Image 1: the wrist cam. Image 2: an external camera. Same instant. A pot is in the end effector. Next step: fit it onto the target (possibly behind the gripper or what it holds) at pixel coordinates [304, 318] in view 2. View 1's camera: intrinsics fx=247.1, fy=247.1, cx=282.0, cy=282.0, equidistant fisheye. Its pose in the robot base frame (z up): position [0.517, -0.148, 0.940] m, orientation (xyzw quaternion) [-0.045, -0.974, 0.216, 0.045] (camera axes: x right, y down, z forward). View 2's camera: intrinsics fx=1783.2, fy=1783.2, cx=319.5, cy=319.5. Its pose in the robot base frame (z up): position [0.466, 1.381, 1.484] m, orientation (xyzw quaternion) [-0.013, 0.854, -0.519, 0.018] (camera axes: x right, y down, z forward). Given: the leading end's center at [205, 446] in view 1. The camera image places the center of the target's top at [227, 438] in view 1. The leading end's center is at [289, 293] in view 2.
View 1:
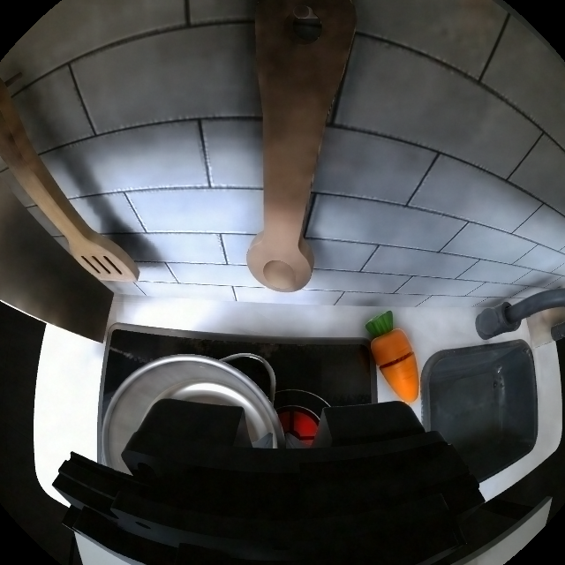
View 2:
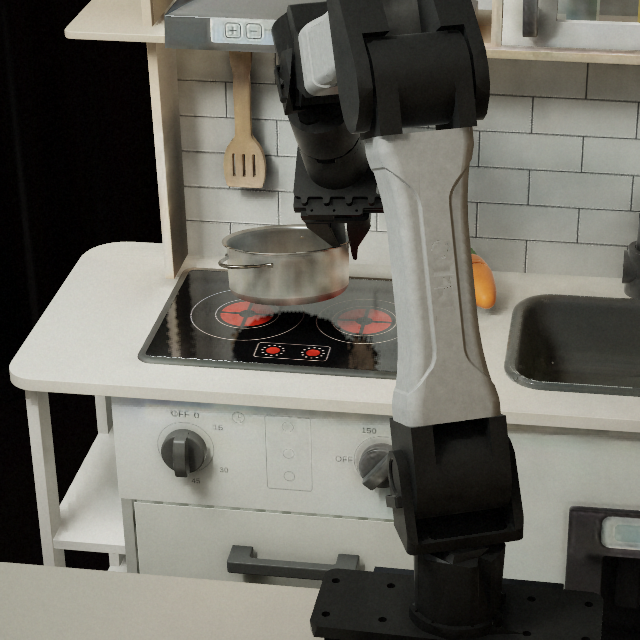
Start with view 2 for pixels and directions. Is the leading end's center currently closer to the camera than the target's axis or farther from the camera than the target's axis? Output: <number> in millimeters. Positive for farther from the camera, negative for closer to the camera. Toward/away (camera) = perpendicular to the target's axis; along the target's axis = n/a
-1
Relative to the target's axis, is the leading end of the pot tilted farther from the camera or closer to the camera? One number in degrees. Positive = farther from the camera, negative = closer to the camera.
-12
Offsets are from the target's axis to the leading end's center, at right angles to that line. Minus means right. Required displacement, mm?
-14 mm
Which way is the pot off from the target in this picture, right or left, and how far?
Left, 14 mm
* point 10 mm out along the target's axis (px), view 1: [225, 440]
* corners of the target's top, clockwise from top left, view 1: [112, 328], [368, 343], [367, 516], [102, 491]
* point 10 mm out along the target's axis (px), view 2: [304, 309]
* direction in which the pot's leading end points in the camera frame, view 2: [0.03, 0.96, 0.27]
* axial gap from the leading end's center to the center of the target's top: 28 mm
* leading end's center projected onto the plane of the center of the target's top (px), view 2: [290, 319]
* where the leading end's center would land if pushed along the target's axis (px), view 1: [212, 440]
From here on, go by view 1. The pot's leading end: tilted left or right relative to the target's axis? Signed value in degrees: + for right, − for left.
+3
